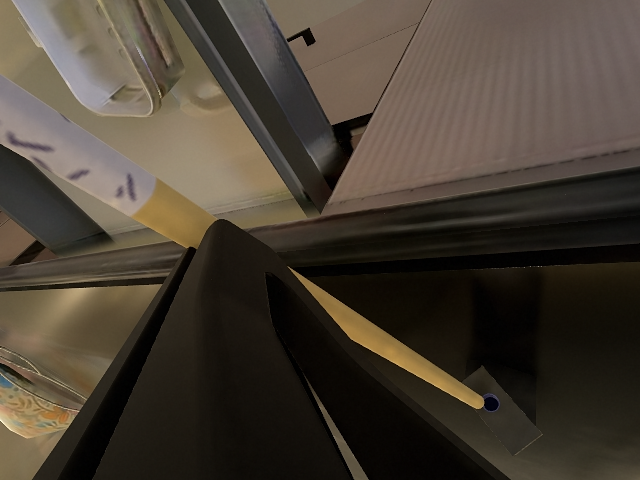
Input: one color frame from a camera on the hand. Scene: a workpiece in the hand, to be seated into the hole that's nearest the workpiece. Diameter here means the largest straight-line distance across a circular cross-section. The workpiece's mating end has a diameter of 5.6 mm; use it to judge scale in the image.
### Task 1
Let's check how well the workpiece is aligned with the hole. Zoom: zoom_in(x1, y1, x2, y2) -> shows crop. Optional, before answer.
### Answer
zoom_in(440, 350, 540, 450)
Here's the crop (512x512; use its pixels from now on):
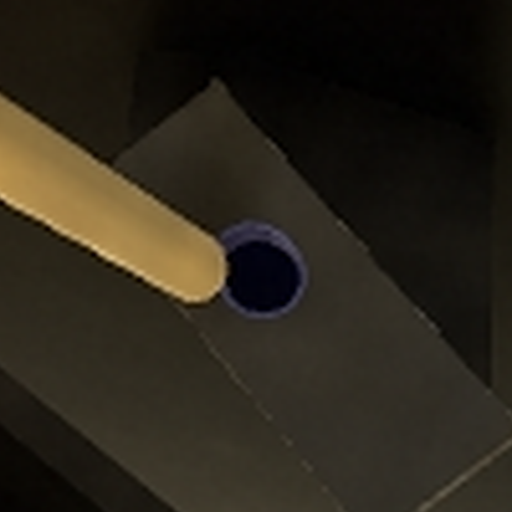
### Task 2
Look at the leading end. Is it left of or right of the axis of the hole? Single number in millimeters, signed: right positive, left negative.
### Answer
-4
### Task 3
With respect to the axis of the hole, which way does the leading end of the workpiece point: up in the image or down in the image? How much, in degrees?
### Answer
10° down
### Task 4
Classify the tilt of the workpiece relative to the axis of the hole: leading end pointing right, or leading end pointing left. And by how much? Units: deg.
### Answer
16° right
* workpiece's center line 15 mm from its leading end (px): (120, 221)
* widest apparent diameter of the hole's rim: 93 px
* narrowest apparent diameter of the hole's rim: 79 px
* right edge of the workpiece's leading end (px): (231, 265)
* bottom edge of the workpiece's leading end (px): (200, 304)
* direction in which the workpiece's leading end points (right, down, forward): [0.62, 0.48, 0.61]
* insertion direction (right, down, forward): [0.39, 0.39, 0.84]
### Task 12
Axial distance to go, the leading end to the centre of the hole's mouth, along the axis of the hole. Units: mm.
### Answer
Can't tell exactly from nearly end-on: probably 0 to 15 mm. A look from the side would help.
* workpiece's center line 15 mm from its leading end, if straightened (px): (186, 259)
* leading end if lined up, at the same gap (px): (256, 267)
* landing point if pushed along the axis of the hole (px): (199, 270)
